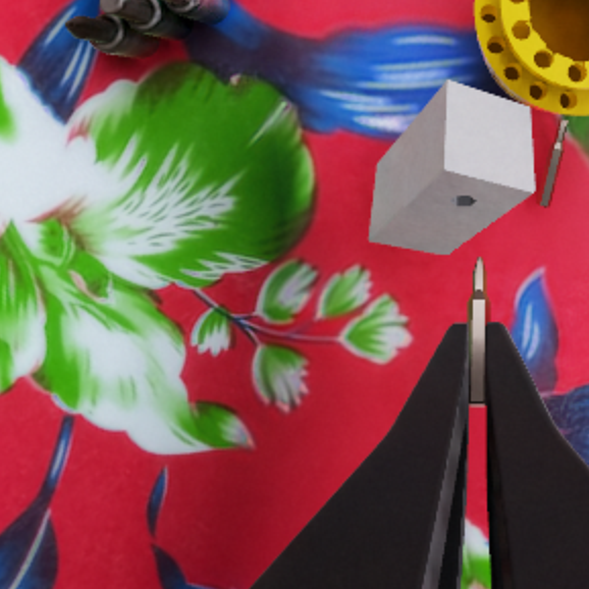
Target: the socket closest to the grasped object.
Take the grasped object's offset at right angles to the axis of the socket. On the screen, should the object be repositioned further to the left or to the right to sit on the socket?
It should be repositioned further to the left.

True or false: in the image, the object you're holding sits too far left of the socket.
False
